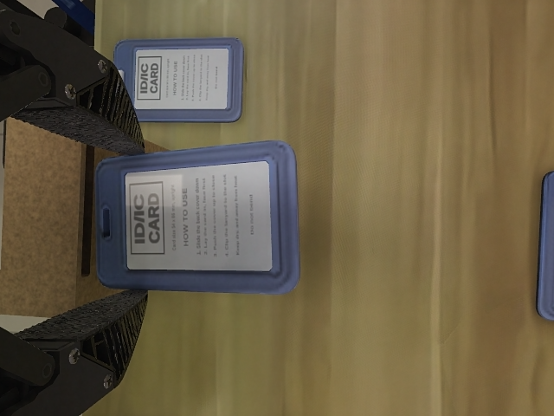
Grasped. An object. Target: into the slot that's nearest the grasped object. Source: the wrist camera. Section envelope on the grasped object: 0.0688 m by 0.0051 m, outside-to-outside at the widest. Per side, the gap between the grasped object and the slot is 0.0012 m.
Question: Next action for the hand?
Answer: Tilt the object's tail end 3.7 deg toward the bottom of the picture and 12.3 deg to the far side, pivoting on its leading end. Shift the object 0.67 cm toward the top of the picture. Then guide it straight in.

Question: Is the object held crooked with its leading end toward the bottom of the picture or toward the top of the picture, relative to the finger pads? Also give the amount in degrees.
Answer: Down, 0.2 deg
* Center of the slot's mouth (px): (88, 210)
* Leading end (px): (98, 223)
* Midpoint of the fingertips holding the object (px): (144, 221)
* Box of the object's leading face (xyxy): [93, 166, 102, 280]
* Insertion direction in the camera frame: [-0.99, -0.03, 0.11]
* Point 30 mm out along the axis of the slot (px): (141, 212)
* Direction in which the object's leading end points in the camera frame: [-0.95, 0.04, 0.31]
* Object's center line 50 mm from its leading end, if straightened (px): (188, 226)
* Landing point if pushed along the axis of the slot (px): (87, 222)
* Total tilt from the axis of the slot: 12.9 deg
